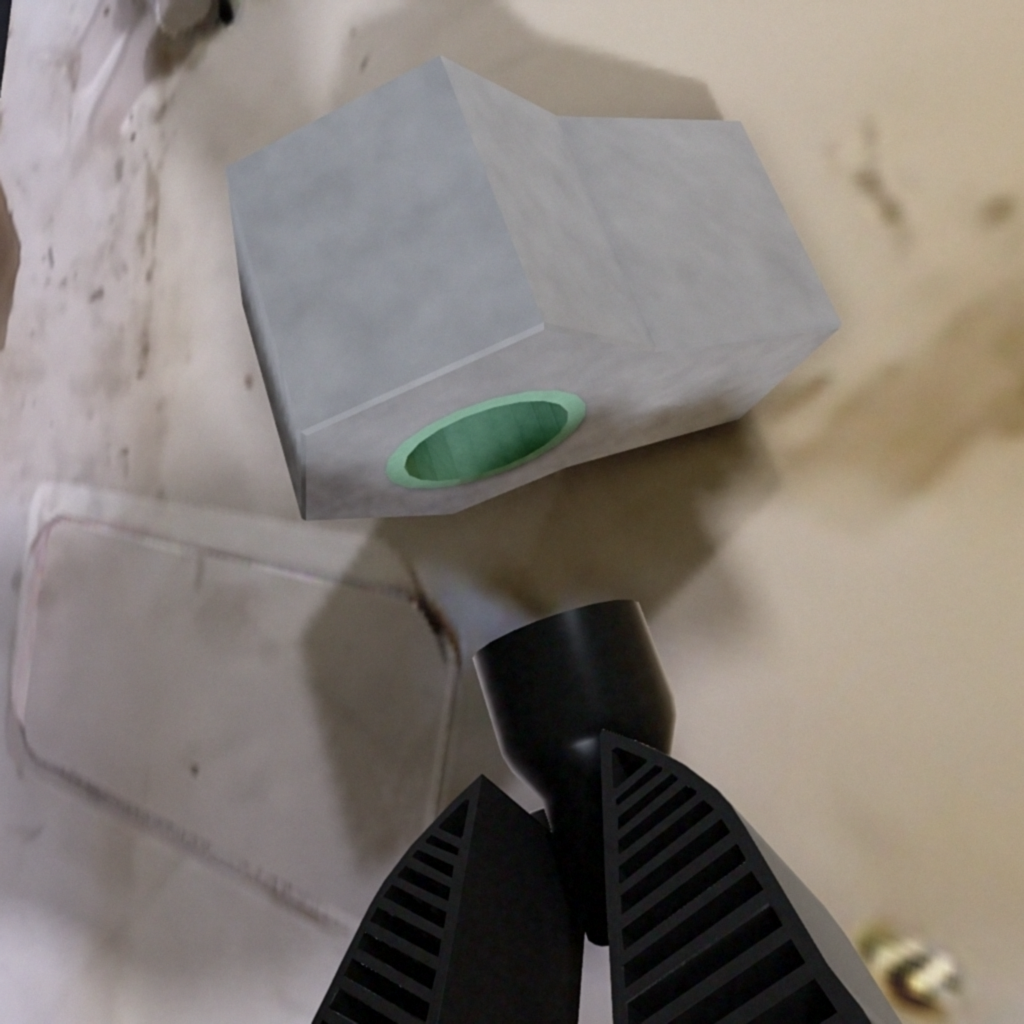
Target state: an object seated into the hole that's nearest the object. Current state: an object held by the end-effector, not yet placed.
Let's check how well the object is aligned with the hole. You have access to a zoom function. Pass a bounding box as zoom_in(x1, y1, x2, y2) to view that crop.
zoom_in(180, 300, 790, 910)
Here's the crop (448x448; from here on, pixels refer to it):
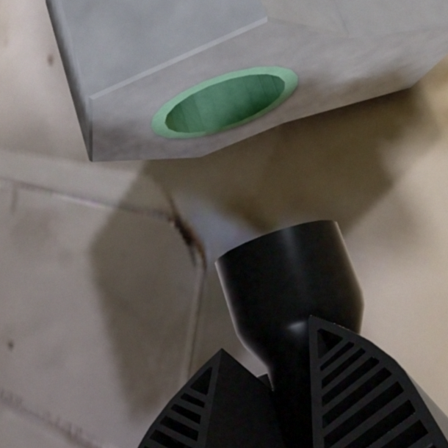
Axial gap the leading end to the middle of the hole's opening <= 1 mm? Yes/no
no
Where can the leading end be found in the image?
(276, 244)
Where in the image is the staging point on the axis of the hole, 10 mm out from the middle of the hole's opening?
(240, 148)
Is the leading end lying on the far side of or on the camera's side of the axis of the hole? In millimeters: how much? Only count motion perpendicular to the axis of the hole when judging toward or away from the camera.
far side, 3 mm
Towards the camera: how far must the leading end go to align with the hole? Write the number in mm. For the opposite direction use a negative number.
+3
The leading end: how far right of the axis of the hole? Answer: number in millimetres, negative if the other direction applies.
0
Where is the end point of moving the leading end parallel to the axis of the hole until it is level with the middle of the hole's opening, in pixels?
(229, 110)
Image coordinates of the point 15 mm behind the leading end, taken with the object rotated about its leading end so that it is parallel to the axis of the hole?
(301, 315)
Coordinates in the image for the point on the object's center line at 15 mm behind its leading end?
(300, 316)
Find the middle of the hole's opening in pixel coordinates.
(225, 105)
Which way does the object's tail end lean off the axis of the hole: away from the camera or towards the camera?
towards
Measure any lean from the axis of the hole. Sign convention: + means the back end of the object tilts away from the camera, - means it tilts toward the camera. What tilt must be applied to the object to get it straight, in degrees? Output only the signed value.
+5
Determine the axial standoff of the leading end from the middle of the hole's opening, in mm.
31 mm
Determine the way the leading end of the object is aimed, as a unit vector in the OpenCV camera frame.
[-0.30, -0.89, 0.33]
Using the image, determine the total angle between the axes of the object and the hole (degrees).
5°
